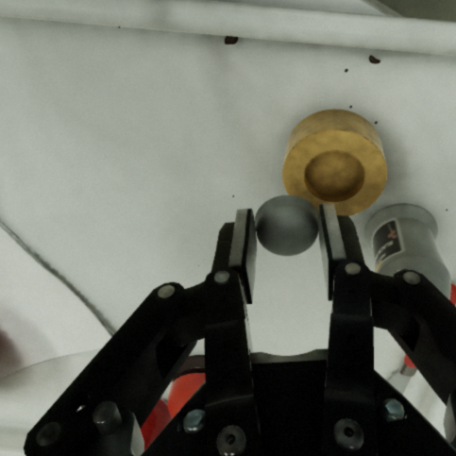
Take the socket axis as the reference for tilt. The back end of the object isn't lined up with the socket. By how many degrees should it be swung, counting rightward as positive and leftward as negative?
-6°
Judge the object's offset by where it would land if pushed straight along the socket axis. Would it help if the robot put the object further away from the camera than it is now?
No
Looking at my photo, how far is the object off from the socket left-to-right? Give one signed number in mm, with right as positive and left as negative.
-21.8 mm
